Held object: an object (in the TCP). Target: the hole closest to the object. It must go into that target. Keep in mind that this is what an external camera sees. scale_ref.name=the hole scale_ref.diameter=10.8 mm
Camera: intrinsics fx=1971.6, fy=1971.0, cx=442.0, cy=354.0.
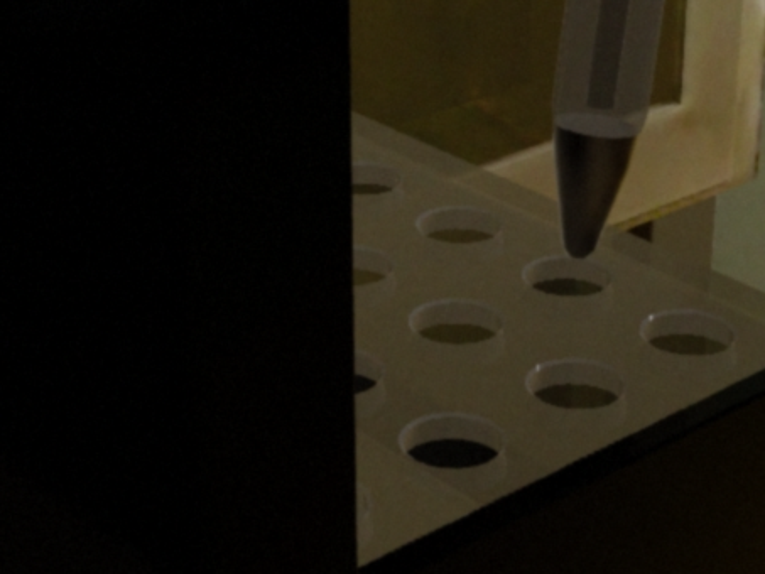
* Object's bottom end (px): (577, 255)
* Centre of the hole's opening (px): (576, 383)
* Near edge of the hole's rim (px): (576, 408)
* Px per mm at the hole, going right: 8.7
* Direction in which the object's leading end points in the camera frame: [-0.11, 0.92, 0.37]
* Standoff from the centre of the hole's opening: 16.2 mm
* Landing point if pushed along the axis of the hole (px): (573, 381)
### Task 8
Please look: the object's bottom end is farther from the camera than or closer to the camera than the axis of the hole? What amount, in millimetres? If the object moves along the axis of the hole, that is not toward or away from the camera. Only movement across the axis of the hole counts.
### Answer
0.5 mm farther
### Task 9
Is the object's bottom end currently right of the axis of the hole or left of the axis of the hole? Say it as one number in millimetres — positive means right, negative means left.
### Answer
-0.4
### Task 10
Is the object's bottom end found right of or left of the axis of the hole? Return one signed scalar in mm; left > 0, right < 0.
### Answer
+0.4
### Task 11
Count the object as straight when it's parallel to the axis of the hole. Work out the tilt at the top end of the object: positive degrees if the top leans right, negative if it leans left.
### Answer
+6°
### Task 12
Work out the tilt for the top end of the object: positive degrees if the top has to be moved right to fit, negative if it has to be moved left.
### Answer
-6°
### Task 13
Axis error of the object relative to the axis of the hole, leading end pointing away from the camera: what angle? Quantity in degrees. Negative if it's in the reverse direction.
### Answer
-8
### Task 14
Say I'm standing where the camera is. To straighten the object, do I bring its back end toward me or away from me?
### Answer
Toward
